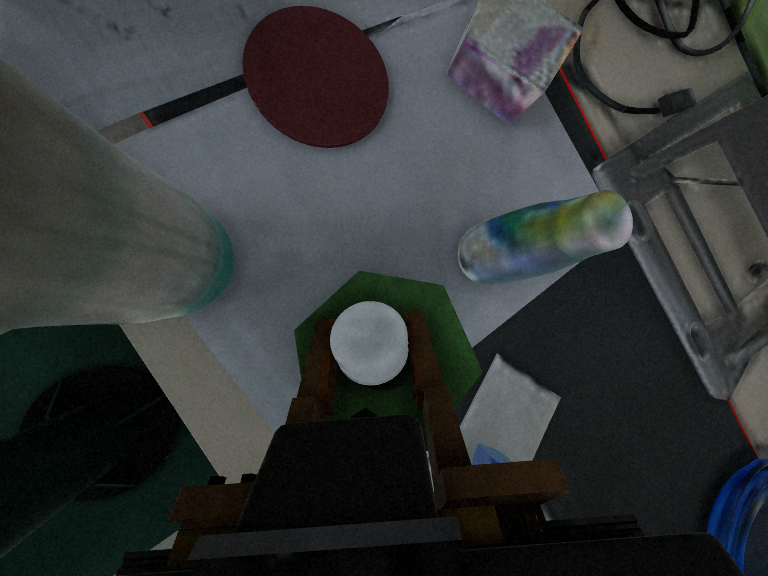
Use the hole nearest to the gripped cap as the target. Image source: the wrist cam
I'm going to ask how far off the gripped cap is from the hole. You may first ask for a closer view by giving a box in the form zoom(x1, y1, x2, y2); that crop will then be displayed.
zoom(290, 250, 460, 420)
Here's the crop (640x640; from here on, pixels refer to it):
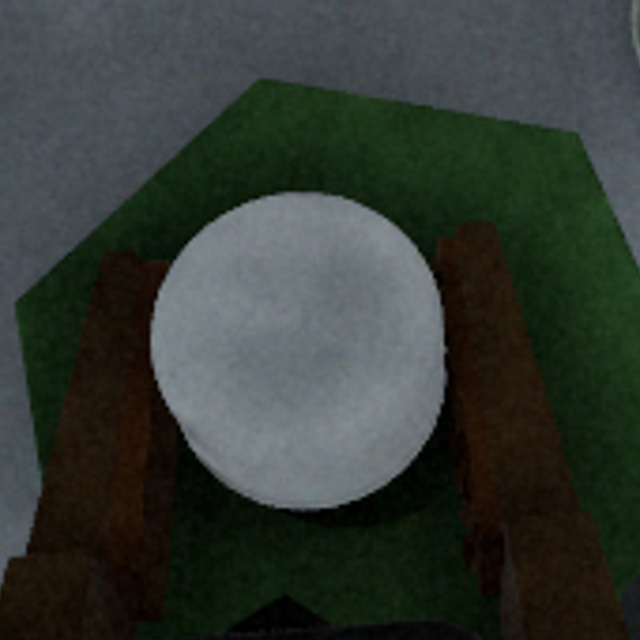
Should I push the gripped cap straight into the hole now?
Not yet. Swing the gripped cap's tail end 3 degrees toward the bottom of the picture, pivoting on its leading end. Move the gripped cap 4 mm to the right. Then push it straight in.
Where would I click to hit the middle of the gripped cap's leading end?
[309, 368]
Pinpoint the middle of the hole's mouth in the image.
[349, 375]
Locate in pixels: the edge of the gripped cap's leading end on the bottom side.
[306, 511]
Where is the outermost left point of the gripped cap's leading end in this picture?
[174, 370]
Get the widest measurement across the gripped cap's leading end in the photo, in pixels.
275 px
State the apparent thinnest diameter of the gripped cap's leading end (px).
262 px
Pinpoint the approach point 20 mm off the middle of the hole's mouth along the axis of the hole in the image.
[335, 326]
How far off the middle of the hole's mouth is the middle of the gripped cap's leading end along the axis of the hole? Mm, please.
Can't tell exactly from nearly end-on: roughly 3 to 16 mm. A look from the side would help.
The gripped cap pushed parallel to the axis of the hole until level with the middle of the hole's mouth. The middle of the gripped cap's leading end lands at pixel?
[316, 385]
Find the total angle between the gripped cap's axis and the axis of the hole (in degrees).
3 degrees
